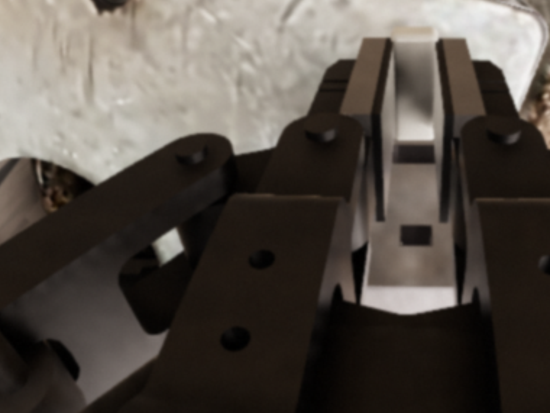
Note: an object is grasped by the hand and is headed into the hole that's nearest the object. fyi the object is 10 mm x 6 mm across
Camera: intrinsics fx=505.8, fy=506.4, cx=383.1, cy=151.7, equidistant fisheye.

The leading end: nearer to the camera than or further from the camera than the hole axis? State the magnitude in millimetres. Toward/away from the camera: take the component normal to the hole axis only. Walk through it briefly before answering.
Leading end at (414, 135), hole at (416, 154)
Gap along the axis ≈ 11.0 mm
Pushed straight in, it lands at (414, 172)
Its miss has a component of 18.6 px nearer to the camera
Scale that way ≈ 2.09 px/mm
Offset = 18.6 / 2.09 = 8.9 mm
Answer: nearer, 8.9 mm
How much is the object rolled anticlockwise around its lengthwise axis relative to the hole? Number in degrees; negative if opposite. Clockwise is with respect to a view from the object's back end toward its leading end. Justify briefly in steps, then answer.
Across its leading end, its midline runs from (393, 134) to (435, 135)
Matched to the hole, that would run from (393, 135) to (435, 135)
So it's rolled about 1° clockwise
Answer: -1
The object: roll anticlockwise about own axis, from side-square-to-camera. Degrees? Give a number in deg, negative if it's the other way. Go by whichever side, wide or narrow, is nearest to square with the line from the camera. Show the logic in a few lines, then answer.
Across its leading end, its midline runs from (393, 134) to (435, 135)
Square to the camera, that would run from (393, 135) to (435, 135)
So it's rolled about 1° clockwise
Answer: -1
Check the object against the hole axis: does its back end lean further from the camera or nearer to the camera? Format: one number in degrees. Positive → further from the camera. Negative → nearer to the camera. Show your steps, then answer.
If it were straight, the object would be seen about 60° from end-on
It's seen about 52° from end-on
Its back end leans 60 - 52 = 8° nearer to the camera, so its leading end points further from the camera
Answer: -8
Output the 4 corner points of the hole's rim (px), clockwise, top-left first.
(392, 145), (440, 145), (441, 163), (391, 163)
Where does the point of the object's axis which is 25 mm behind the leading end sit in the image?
(414, 42)
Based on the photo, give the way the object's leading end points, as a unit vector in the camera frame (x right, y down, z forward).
[0.04, 0.77, 0.64]
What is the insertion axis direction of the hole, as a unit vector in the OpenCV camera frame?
[0.03, 0.85, 0.53]
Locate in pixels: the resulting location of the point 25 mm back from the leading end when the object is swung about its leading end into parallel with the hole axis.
(414, 36)
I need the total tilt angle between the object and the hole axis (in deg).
8°
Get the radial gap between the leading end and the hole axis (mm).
8.9 mm
